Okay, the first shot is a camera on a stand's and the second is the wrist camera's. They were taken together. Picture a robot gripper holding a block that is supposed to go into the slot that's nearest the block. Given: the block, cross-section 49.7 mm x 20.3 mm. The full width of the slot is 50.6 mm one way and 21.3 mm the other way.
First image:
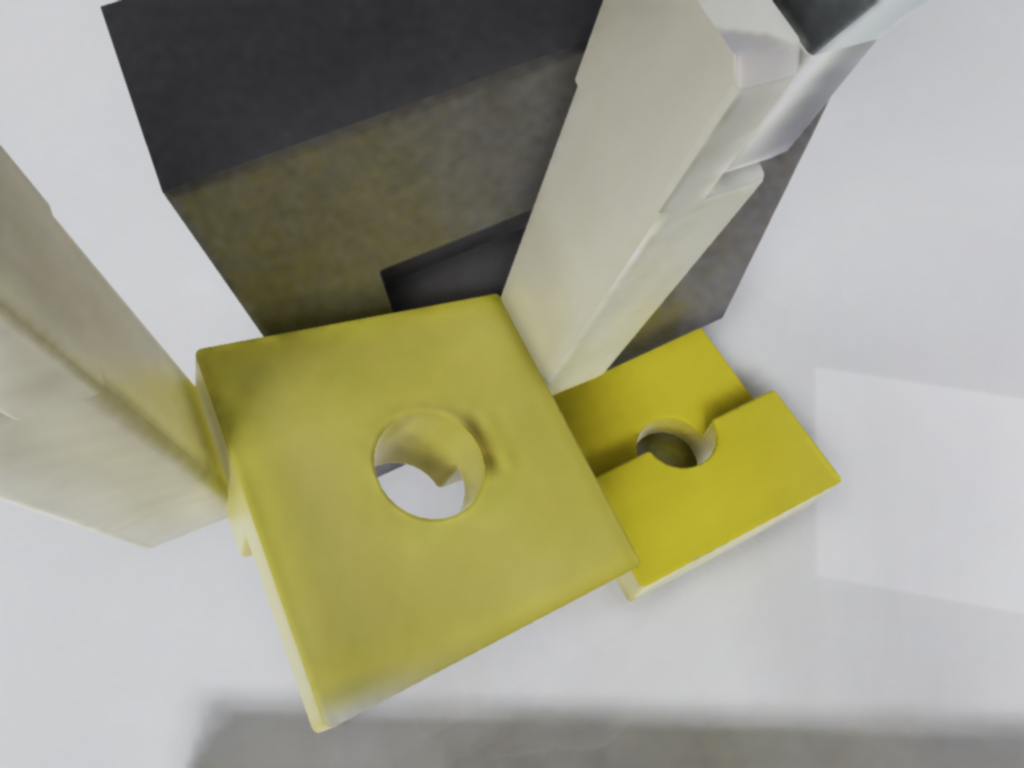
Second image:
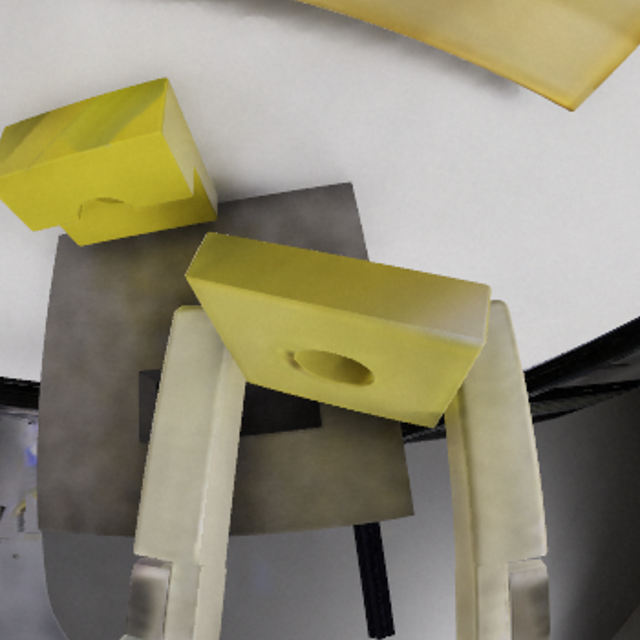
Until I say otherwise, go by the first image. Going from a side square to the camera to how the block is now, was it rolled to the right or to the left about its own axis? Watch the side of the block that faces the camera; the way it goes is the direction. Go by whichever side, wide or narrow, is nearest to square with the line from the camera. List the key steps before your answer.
Across its leading end, its midline runs from [193, 384] to [478, 323]
Square to the camera, that would run from [205, 410] to [488, 296]
So it's rolled about 22° to the right
Answer: Right

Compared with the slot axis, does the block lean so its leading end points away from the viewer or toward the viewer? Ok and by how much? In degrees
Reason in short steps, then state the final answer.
If it were straight, the block would be seen about 57° from end-on
It's seen about 64° from end-on
Its tail end leans 64 - 57 = 7° away from the viewer, so its leading end points toward the viewer
Answer: 7° toward

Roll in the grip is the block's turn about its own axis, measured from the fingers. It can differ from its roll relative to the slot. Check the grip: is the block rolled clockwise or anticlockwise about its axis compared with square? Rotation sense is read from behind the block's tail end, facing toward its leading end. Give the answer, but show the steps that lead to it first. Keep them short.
Across its leading end, its midline runs from [193, 384] to [478, 323]
Square in the fingers, that would run from [199, 404] to [487, 303]
So it's rolled about 16° clockwise
Answer: Clockwise

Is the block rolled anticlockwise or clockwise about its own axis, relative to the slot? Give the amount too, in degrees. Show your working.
Across its leading end, its midline runs from [193, 384] to [478, 323]
Matched to the slot, that would run from [206, 411] to [488, 294]
So it's rolled about 23° clockwise
Answer: 23° clockwise

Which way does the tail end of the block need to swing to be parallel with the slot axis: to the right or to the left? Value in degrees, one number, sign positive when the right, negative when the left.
2

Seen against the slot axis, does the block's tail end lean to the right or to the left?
Left

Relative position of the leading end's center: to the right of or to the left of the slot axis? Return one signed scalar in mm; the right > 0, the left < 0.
-33.9
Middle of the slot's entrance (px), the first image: [527, 253]
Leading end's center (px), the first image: [353, 350]
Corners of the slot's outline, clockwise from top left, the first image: [379, 270], [662, 156], [643, 239], [402, 341]
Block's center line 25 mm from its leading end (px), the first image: [411, 484]
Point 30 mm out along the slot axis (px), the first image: [615, 391]
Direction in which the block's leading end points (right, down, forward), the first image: [-0.44, -0.85, 0.30]
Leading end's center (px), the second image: [348, 370]
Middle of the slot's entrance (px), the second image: [223, 399]
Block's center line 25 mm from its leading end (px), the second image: [346, 327]
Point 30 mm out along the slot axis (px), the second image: [186, 370]
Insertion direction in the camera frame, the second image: [0.12, 0.45, 0.89]
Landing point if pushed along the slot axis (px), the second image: [348, 373]
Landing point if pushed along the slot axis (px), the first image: [347, 337]
